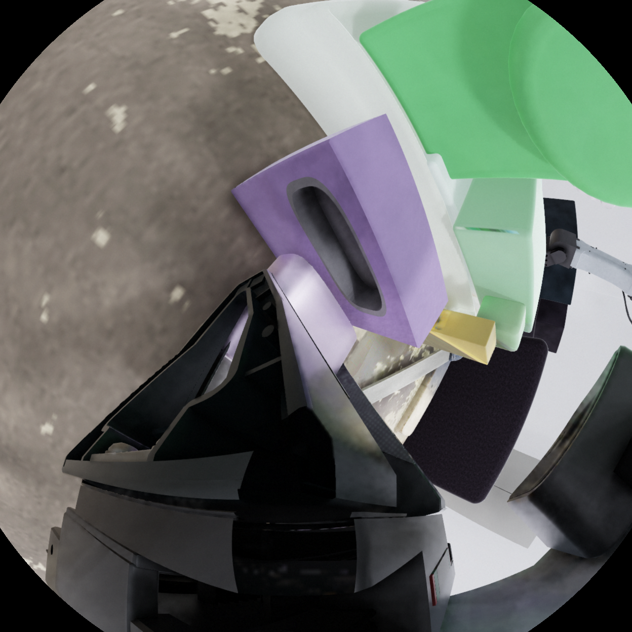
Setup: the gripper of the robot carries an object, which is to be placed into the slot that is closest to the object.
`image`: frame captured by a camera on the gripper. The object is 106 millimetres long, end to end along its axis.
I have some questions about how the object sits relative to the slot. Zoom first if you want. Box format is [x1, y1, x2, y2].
[160, 150, 420, 410]
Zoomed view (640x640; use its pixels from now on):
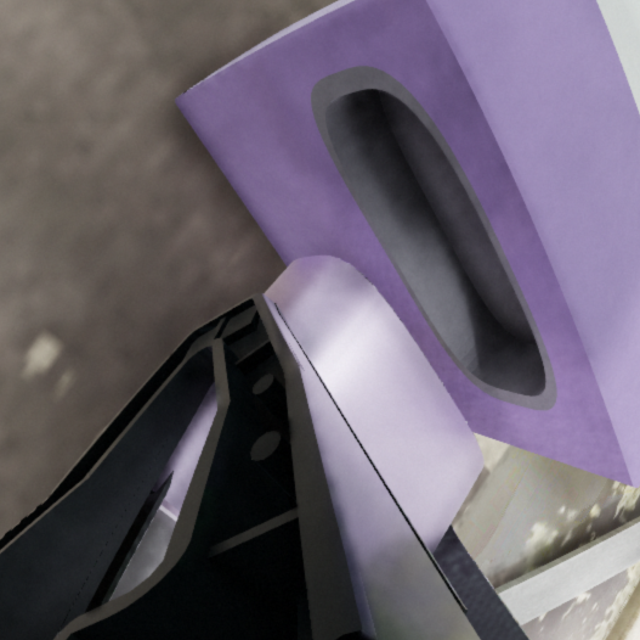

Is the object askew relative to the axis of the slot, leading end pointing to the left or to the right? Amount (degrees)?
Left, 7 degrees

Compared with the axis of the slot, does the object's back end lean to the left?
No

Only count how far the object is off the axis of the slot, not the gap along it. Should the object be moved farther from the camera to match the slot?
No

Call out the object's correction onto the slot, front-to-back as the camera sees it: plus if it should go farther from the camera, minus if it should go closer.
-21.7 mm

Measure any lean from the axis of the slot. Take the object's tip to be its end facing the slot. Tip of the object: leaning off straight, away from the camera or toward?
Away

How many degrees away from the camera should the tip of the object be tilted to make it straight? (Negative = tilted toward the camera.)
-7°

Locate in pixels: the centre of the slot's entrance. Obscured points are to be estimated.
[442, 259]

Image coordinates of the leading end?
[399, 368]

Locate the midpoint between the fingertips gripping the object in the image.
[339, 445]

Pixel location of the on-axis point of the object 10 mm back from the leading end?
[368, 411]

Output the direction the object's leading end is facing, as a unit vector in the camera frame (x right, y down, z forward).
[0.52, -0.75, 0.42]

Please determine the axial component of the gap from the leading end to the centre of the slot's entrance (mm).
8.9 mm

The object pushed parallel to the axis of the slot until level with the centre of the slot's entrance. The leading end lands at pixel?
[430, 335]

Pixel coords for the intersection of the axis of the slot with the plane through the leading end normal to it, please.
[404, 296]
